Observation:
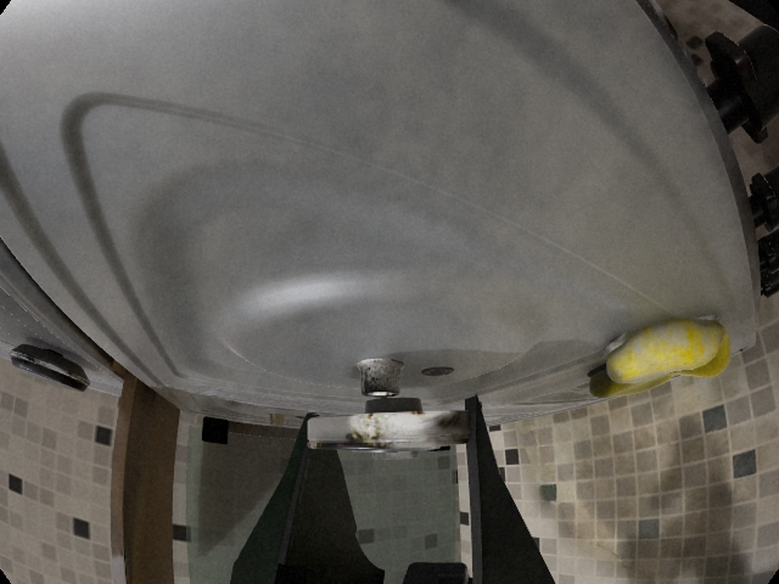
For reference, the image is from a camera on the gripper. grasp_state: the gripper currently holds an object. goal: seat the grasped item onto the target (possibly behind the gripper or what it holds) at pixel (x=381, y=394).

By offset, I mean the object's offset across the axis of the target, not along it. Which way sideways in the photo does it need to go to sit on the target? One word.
left
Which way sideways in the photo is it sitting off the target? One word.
right
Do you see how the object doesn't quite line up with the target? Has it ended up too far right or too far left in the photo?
It's ended up too far right.
